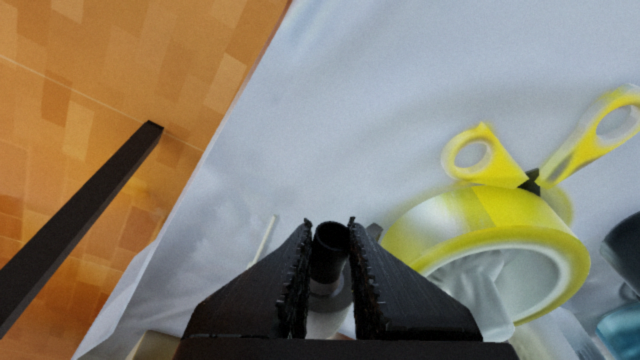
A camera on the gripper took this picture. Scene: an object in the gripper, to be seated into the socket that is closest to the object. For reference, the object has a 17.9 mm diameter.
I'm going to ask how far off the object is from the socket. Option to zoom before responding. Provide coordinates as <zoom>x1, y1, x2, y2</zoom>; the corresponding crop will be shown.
<zoom>270, 220, 370, 320</zoom>
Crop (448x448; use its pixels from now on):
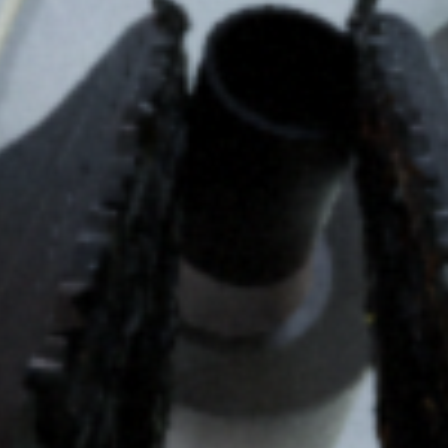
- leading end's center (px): (236, 223)
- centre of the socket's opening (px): (227, 253)
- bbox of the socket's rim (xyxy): [139, 180, 314, 335]
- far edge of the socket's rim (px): (249, 186)
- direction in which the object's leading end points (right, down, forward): [-0.21, 0.79, 0.57]
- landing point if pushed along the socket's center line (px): (230, 241)
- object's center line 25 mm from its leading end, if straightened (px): (284, 72)
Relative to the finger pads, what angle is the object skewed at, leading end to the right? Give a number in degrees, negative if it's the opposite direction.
-13
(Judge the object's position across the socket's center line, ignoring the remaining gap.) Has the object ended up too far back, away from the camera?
Yes
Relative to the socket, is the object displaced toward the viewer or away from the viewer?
Away from the viewer
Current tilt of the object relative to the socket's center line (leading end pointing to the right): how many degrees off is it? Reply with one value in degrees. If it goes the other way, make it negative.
-1
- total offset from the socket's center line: 1.7 mm
